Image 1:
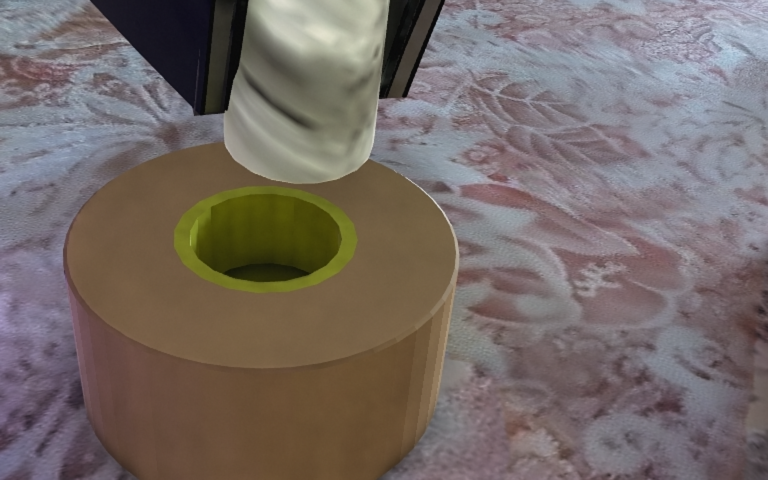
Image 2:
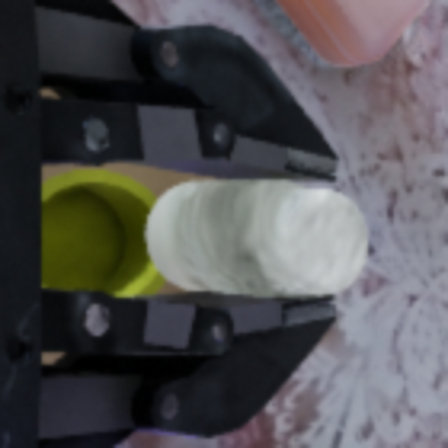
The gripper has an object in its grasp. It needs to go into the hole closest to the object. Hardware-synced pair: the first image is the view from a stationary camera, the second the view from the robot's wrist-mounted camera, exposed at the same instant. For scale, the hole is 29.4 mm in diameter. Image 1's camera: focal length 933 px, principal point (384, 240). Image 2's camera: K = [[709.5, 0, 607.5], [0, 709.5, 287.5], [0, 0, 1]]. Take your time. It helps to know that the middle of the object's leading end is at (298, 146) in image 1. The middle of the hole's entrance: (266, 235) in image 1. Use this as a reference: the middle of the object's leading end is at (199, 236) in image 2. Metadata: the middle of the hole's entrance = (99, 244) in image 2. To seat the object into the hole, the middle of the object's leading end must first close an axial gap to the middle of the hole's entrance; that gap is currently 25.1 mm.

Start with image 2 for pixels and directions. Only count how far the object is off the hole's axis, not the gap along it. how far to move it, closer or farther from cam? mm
closer, 9 mm
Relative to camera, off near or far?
Far
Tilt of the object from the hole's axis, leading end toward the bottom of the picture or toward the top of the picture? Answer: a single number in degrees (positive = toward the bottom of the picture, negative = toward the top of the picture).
1
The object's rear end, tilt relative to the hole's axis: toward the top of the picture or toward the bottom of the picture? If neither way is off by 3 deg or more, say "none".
none
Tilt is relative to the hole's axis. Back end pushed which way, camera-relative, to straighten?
Toward the camera.
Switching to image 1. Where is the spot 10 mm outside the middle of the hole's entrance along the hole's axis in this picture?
(266, 192)
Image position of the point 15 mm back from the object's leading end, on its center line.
(302, 69)
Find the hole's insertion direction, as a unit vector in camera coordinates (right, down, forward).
[-0.08, 0.81, 0.58]
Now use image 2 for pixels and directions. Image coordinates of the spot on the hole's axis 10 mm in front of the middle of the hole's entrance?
(121, 246)
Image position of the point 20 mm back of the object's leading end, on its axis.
(255, 239)
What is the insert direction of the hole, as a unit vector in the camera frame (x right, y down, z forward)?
[-0.87, -0.07, 0.50]
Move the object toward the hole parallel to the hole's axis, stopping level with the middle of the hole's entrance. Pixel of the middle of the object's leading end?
(141, 232)
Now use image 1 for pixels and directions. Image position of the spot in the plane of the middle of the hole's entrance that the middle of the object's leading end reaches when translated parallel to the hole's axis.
(295, 260)
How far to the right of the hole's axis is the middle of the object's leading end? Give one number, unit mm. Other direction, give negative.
6
